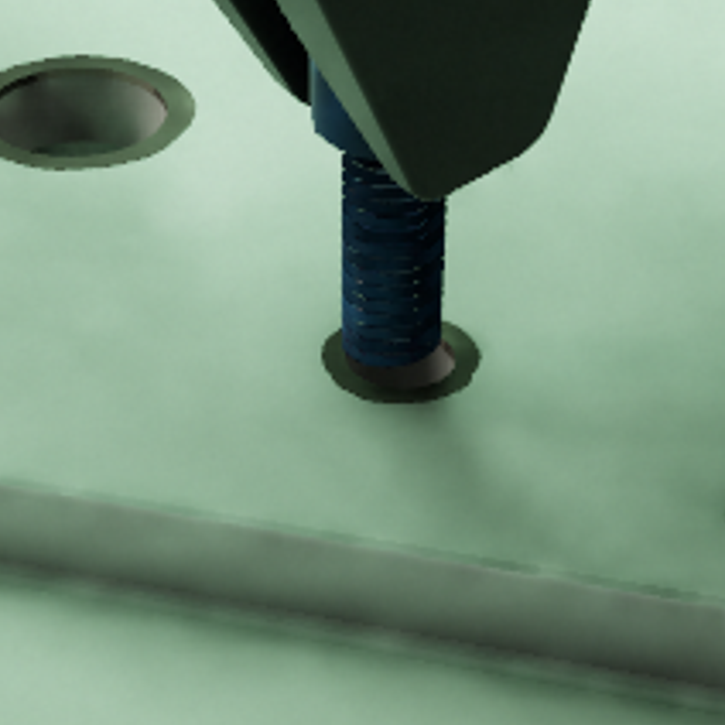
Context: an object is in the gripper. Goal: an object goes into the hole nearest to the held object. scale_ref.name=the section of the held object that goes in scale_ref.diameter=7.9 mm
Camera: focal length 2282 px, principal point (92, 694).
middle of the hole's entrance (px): (400, 356)
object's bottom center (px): (391, 339)
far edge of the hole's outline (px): (402, 325)
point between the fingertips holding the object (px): (392, 120)
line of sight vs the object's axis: 53°
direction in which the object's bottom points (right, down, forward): [0.07, 0.70, 0.71]
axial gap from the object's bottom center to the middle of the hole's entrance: 2.8 mm
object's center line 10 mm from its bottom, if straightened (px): (399, 229)
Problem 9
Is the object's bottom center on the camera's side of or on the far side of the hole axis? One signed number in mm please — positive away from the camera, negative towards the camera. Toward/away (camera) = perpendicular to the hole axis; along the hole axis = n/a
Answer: -1.8
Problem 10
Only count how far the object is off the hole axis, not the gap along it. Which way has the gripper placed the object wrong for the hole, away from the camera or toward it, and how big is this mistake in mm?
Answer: Toward the camera, 1.8 mm.
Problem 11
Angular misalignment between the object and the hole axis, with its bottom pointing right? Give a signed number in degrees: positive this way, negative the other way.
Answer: 2
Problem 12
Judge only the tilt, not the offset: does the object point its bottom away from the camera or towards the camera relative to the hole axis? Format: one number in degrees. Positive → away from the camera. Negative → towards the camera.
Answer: 3
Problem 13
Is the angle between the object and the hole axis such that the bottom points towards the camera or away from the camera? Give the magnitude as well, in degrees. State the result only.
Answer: away, 3°
